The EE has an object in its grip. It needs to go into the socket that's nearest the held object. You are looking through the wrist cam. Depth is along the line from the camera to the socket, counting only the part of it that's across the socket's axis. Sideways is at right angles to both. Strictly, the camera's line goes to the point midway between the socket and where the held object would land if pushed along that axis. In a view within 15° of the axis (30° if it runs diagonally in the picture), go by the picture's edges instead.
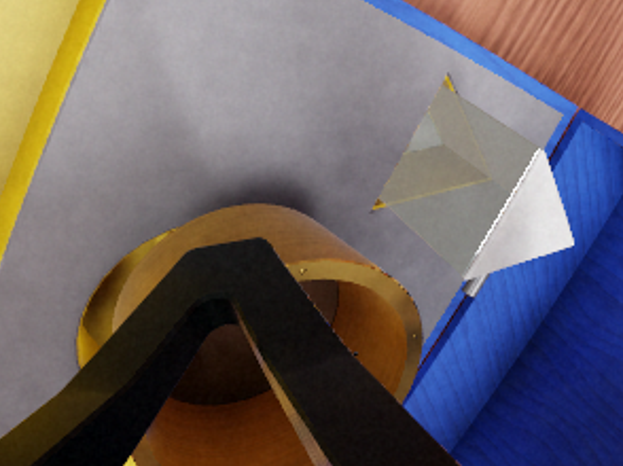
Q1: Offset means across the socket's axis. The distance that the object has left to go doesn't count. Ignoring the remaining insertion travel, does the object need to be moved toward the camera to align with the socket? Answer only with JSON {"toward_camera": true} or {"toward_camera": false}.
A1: {"toward_camera": false}

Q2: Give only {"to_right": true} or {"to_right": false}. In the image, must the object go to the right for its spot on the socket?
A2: {"to_right": false}

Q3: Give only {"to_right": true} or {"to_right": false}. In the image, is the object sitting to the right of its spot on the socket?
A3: {"to_right": true}
